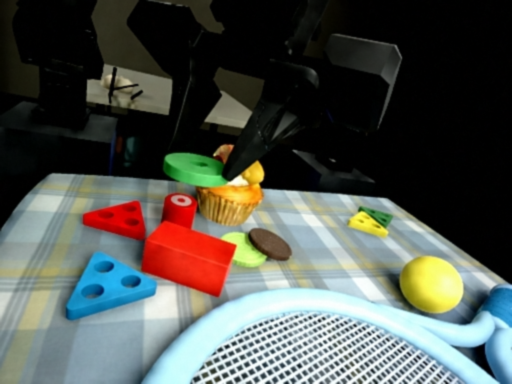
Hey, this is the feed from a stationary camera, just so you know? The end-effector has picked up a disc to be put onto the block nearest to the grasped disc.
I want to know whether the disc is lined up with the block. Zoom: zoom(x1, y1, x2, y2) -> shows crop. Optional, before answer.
zoom(100, 80, 320, 300)
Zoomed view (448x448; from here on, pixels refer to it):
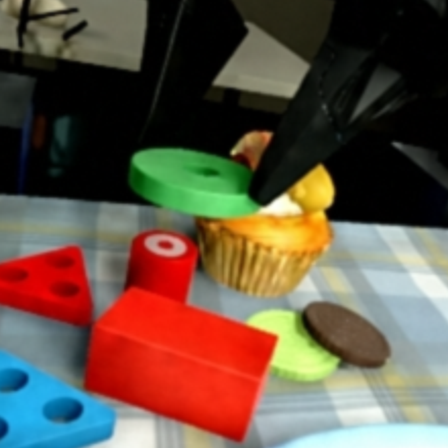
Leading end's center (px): (197, 192)
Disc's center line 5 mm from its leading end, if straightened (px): (200, 178)
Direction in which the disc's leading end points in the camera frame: [-0.25, 0.91, 0.33]
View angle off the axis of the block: 55 degrees
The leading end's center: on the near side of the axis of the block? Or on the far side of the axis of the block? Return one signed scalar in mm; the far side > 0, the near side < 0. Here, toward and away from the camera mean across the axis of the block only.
8.2
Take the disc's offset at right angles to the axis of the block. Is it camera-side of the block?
No.
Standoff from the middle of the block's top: 47.6 mm
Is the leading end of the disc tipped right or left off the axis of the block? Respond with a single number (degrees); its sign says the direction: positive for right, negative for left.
1
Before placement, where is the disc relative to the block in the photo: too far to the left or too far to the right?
It's too far to the left.
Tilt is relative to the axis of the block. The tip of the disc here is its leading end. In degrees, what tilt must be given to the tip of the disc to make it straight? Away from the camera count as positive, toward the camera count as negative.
+4°
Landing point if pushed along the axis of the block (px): (172, 311)
